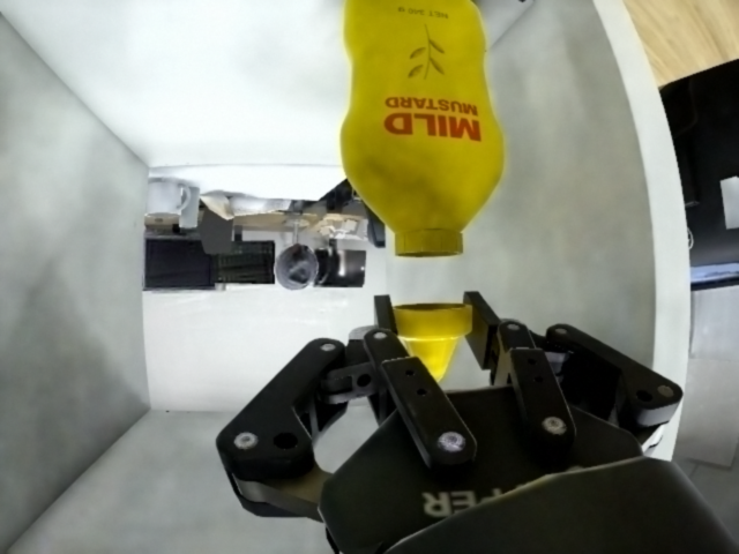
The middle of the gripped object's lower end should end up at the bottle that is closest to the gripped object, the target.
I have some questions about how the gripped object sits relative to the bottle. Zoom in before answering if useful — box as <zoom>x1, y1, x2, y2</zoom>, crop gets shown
<zoom>340, 230, 540, 430</zoom>
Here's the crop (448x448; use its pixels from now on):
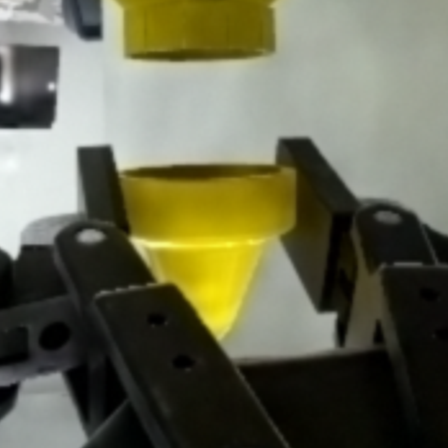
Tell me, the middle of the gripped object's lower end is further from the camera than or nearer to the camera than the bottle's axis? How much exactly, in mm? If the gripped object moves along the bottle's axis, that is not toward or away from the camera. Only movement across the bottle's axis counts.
Can't tell exactly from this view: somewhere between 13.0 mm nearer and 12.0 mm further. I'd look again from closer, or from another side.
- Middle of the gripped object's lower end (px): [202, 171]
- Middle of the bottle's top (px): [198, 55]
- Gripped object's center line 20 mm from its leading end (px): [203, 267]
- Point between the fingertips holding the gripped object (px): [192, 181]
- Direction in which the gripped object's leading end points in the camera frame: [-0.03, -1.00, 0.00]
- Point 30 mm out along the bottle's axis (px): [201, 197]
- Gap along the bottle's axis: 24.0 mm
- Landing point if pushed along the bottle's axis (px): [199, 52]
